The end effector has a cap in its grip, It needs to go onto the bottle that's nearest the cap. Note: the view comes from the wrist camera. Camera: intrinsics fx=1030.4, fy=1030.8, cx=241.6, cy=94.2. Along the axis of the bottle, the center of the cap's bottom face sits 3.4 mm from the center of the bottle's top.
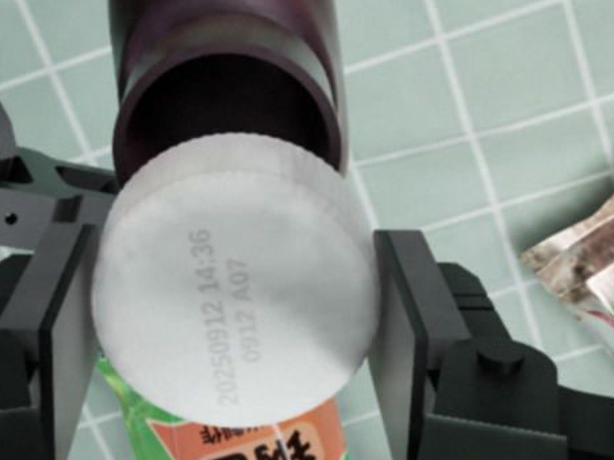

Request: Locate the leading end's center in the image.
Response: (237, 256)

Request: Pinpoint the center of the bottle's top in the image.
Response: (226, 151)

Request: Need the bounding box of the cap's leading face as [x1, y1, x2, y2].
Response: [101, 131, 373, 370]

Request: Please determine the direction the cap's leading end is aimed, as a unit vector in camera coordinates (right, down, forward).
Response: [0.01, -0.35, 0.94]

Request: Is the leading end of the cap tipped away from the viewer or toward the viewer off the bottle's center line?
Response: toward

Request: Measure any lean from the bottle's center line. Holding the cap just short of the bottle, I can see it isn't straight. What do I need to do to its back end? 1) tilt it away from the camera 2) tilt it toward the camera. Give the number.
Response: 2

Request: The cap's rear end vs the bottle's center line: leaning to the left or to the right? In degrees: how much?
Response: left, 1°

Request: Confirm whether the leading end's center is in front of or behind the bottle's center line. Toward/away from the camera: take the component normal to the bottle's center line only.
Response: behind

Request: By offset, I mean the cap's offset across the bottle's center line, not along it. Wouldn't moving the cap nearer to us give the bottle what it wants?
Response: Yes

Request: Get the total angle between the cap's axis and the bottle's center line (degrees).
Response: 2°
